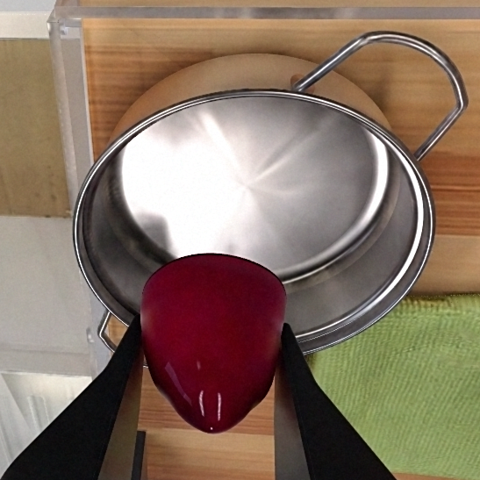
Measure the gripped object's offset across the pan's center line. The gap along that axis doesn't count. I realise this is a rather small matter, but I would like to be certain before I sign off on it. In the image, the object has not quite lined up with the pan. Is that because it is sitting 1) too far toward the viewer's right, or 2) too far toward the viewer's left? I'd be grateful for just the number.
2
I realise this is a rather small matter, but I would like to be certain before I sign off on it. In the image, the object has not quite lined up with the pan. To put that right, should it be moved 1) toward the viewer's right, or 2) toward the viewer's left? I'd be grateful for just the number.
1
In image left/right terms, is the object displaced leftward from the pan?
Yes
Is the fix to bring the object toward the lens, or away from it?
Toward the lens, 18.0 mm.
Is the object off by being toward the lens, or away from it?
Away from the lens, 18.0 mm.
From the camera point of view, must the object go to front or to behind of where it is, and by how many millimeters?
To front, 18.0 mm
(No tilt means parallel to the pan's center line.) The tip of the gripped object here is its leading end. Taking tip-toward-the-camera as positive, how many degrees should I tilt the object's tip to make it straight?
-2 degrees
